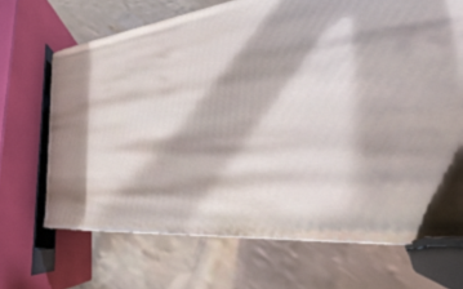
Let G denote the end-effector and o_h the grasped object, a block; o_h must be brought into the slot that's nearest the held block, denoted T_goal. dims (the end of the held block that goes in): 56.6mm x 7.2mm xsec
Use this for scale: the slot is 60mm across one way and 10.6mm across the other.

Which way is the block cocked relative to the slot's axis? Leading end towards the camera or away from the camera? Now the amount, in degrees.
Towards, 2.9°

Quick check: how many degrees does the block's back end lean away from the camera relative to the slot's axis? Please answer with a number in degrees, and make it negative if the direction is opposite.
2.9

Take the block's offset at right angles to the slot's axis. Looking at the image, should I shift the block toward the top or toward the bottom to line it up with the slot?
Shift it toward the bottom of the image.

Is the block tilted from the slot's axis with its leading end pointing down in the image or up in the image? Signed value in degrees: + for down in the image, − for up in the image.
-0.6

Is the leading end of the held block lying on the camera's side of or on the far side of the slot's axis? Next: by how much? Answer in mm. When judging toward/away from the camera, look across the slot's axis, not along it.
Camera's side, 1.0 mm
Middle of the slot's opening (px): (49,148)
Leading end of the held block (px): (53,134)
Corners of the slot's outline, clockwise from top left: (46,59), (60,74), (53,249), (34,250)
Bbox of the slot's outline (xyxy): [34, 59, 60, 250]
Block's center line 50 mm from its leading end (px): (248,108)
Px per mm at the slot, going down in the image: 3.1
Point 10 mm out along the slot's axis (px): (78,145)
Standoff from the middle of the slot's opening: 2.4 mm
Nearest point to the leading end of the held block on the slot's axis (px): (56,147)
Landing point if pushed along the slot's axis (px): (46,135)
